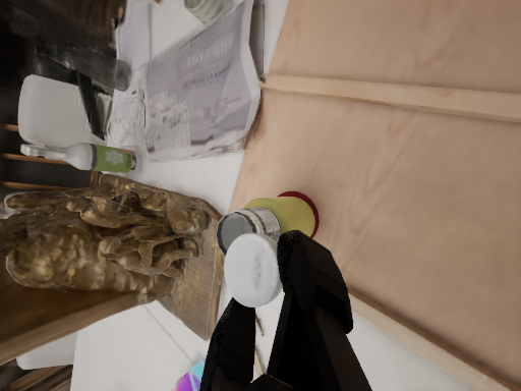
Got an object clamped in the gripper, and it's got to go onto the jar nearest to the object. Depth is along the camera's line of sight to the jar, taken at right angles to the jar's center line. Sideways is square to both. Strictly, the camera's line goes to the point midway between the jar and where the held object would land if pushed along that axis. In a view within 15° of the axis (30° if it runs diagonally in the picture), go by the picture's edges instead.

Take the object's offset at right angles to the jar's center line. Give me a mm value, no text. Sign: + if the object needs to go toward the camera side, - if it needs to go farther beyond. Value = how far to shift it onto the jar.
-29.6

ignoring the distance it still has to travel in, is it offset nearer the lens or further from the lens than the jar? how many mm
nearer the lens, 29.6 mm

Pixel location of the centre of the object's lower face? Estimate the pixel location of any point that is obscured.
x=256, y=267

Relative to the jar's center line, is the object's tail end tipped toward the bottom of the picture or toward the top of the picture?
up

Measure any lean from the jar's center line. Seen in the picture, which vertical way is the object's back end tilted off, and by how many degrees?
Up, 13°

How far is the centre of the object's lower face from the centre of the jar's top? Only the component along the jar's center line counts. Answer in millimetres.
19.0 mm

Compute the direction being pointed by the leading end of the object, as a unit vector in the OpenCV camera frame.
[0.59, 0.19, 0.78]

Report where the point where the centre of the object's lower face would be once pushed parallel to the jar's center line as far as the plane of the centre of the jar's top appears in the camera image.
x=267, y=261

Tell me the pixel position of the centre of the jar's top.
x=233, y=237

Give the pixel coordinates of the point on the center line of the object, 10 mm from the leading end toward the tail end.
x=248, y=268

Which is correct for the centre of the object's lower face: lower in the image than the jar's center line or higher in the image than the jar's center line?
lower

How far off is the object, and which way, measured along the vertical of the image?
34.0 mm toward the bottom

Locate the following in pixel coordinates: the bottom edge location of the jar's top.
x=242, y=261

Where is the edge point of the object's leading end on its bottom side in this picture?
x=264, y=304
